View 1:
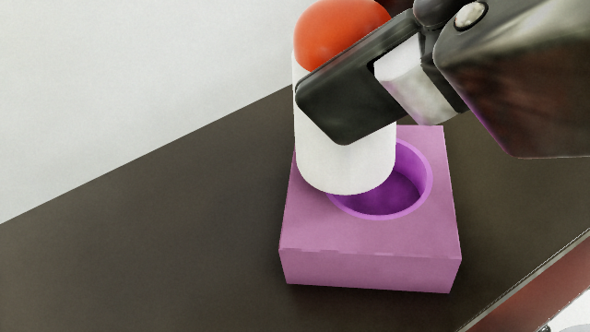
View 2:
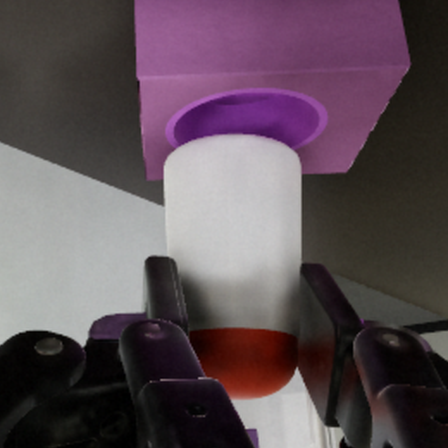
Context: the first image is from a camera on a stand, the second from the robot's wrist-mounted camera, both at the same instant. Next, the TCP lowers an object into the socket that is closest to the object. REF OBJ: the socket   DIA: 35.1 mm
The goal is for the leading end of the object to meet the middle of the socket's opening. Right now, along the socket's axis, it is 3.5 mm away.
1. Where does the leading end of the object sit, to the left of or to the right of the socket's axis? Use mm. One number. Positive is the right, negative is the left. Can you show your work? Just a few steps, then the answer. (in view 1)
Leading end at (345, 160), socket at (375, 174)
Gap along the axis ≈ 3.5 mm
Pushed straight in, it lands at (345, 167)
Its miss has a component of 30.6 px to the left
Scale that way ≈ 2.83 px/mm
Offset = 30.6 / 2.83 = 10.8 mm
Answer: -10.8
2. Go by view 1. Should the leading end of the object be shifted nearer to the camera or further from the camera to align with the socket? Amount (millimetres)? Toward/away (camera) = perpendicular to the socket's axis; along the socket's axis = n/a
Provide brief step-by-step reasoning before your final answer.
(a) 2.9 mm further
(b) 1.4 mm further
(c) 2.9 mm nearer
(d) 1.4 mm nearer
View 1: leading end at (345, 160), socket at (375, 174)
View 2: leading end at (231, 160), socket at (245, 128)
Let g be the gap along the axis, d the offset away from view 1's camera, and s the offset to the right in view 1
s ≈ -10.8 mm
In view 1 it looks 4.0 mm out along the axis: 0.64 g + 0.77 d + 0.04 s = 4.0
In view 2 it looks 7.7 mm out along the axis: 0.9 g - 0.06 d - 0.44 s = 7.7
Solving: g = 3.5 mm, d = 2.9 mm
Answer: c
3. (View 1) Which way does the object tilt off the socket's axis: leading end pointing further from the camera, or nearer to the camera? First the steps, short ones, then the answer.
Leading end at (345, 160)
50 mm back along its center line: (343, 33)
If it were straight, that would be at (342, 39)
The difference has a component of 5.6 px further from the camera
At about 2.1 px/mm, that's 5.6 / 2.1 = 2.7 mm
Its tail end leans asin(2.7 / 50) = 3° that way, so its leading end points nearer to the camera
Answer: nearer
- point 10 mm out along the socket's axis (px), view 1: (376, 155)
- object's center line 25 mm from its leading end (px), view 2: (233, 254)
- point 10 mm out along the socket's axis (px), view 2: (249, 166)
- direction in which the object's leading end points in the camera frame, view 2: [0.03, -0.93, 0.37]
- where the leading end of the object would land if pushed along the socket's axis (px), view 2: (230, 148)
